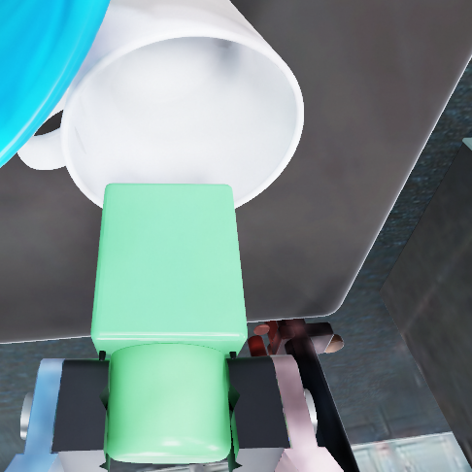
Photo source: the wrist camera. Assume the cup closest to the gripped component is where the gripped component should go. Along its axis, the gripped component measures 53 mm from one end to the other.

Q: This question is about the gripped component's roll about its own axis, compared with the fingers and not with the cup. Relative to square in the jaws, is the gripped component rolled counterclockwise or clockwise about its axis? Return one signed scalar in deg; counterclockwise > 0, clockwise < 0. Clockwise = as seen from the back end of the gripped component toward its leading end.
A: 0

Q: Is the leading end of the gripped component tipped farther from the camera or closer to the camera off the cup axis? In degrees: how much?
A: 13° closer

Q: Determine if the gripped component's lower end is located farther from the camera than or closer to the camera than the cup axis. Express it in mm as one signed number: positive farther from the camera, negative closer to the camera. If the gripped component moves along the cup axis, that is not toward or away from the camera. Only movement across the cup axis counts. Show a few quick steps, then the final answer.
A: Leading end at (167, 210), cup at (183, 139)
Gap along the axis ≈ 5.5 mm
Pushed straight in, it lands at (165, 195)
Its miss has a component of 51.1 px farther from the camera
Scale that way ≈ 2.68 px/mm
Offset = 51.1 / 2.68 = 19.1 mm
Answer: 19.1

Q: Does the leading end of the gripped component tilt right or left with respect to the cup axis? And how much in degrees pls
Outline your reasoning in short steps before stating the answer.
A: Leading end at (167, 210)
50 mm back along its center line: (167, 441)
If it were straight, that would be at (203, 422)
The difference has a component of 42.6 px left
At about 5.22 px/mm, that's 42.6 / 5.22 = 8.2 mm
Its back end leans asin(8.2 / 50) = 9° that way, so its leading end points right
Answer: 9° right
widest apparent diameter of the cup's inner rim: 232 px
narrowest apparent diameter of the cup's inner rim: 177 px
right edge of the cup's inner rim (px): (297, 116)
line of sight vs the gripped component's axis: 63°
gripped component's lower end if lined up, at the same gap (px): (187, 154)
